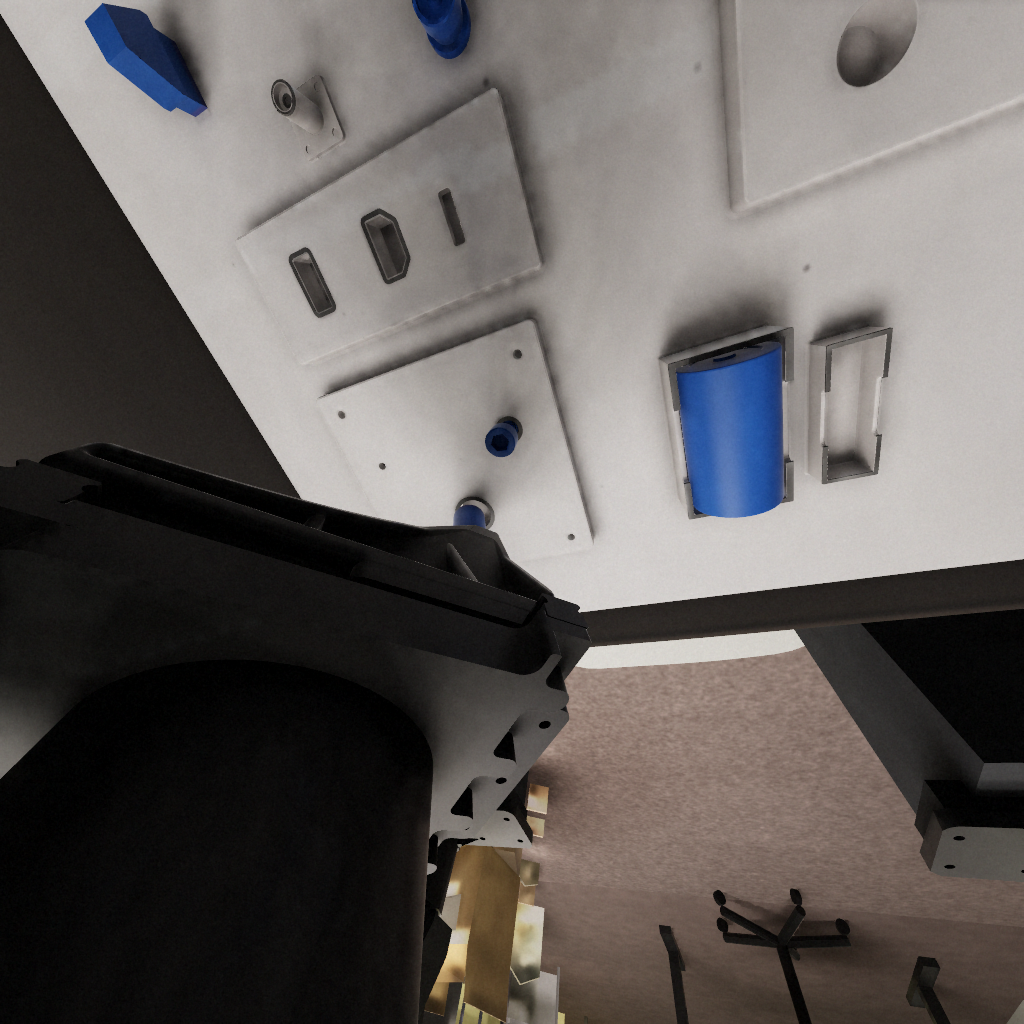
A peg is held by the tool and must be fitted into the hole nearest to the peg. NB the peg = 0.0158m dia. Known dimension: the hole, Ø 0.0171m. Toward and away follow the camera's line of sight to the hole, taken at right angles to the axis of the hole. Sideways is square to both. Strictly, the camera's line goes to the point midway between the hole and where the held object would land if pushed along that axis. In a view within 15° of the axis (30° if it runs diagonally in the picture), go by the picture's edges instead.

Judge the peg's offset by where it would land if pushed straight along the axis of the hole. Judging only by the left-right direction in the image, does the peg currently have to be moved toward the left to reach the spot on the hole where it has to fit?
No
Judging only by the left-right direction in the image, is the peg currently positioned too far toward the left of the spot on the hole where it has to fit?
Yes
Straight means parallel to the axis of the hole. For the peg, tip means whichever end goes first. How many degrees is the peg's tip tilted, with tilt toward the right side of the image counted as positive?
-14°
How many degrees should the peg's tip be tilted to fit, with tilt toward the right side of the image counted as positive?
14°
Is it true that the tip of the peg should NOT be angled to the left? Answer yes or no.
yes
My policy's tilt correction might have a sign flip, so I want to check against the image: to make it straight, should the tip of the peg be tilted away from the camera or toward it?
The tip should be tilted toward the camera.
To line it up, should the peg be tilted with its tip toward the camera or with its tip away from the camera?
Tilt it 10° with its tip toward the camera.
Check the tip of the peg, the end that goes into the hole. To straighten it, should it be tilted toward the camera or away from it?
Toward the camera
